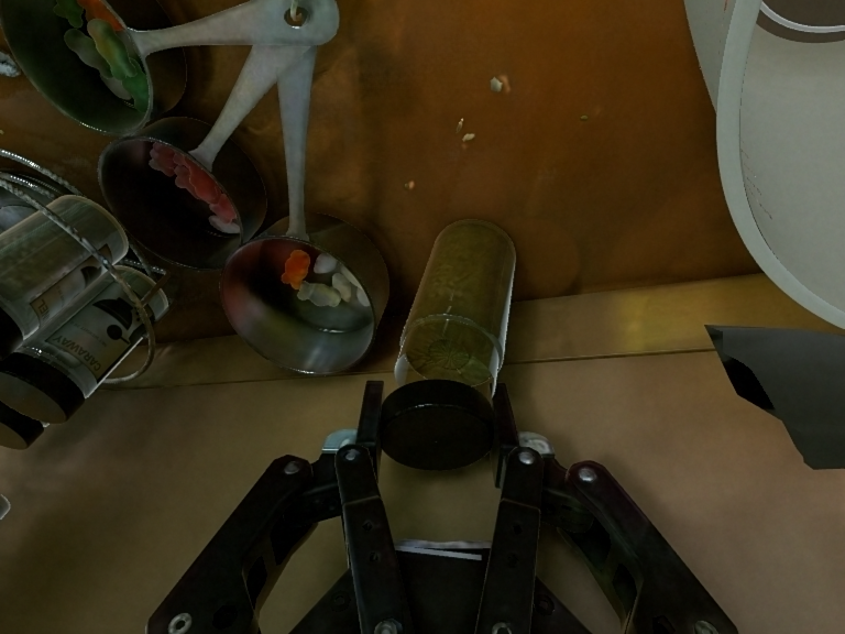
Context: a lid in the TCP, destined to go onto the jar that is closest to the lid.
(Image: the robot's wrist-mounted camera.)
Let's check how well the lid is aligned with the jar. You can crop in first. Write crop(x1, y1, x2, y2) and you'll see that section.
crop(340, 280, 570, 510)
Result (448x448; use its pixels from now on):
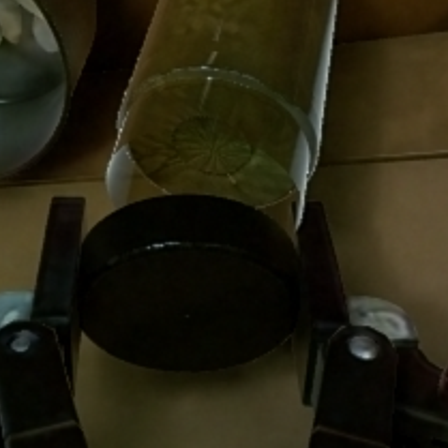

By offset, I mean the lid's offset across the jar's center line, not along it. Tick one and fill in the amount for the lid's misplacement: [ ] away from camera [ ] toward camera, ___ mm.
Away from camera, 14.2 mm

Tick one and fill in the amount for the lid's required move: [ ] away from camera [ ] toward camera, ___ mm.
Toward camera, 14.2 mm

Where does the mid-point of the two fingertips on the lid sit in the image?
(186, 229)

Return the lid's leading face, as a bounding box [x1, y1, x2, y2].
[78, 192, 295, 323]

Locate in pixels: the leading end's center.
(187, 263)

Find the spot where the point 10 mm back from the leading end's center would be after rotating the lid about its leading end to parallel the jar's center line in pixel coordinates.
(177, 304)

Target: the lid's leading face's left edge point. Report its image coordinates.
(78, 254)

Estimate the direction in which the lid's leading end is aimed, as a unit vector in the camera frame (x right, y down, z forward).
[0.01, -0.67, 0.74]

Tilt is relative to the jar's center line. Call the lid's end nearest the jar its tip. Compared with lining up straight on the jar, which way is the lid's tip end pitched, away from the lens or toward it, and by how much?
Away from the lens, 2°

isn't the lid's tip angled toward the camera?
no

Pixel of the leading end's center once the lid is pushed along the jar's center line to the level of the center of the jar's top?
(204, 193)

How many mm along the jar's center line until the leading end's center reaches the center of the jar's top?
19.1 mm

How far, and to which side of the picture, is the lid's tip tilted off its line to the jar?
12° to the left

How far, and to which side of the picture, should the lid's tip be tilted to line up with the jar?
12° to the right

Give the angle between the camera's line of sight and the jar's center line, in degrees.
48°

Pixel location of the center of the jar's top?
(213, 151)
